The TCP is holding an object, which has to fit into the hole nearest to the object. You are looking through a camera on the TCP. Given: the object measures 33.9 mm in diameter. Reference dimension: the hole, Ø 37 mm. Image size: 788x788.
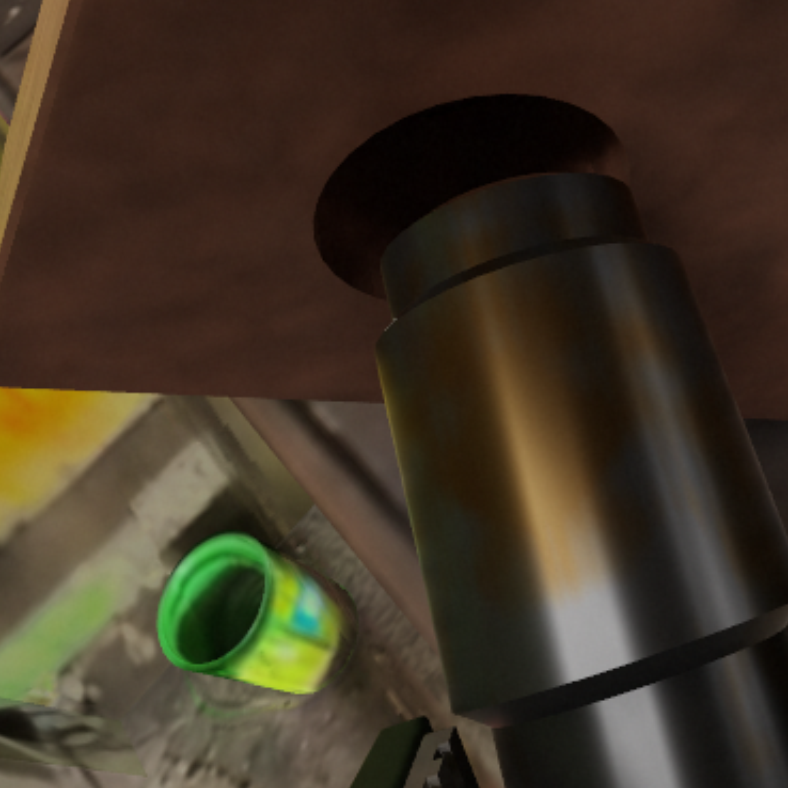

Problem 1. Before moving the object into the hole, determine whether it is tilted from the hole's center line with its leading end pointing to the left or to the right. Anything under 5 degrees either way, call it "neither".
neither
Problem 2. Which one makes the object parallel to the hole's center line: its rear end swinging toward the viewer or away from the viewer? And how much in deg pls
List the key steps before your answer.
If it were straight, the object would be seen about 53° from end-on
It's seen about 69° from end-on
Its rear end leans 69 - 53 = 16° away from the viewer, so its leading end points toward the viewer
Final answer: Toward, 16 degrees
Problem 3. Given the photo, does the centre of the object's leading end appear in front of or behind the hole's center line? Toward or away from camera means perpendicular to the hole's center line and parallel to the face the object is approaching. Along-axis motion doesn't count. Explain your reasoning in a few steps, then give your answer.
Leading end at [504, 220], hole at [477, 211]
Gap along the axis ≈ 3.6 mm
Pushed straight in, it lands at [497, 195]
Its miss has a component of 9.4 px toward the viewer
Scale that way ≈ 5.4 px/mm
Offset = 9.4 / 5.4 = 1.7 mm
Final answer: In front
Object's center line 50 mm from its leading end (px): [654, 723]
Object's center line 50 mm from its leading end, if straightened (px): [646, 718]
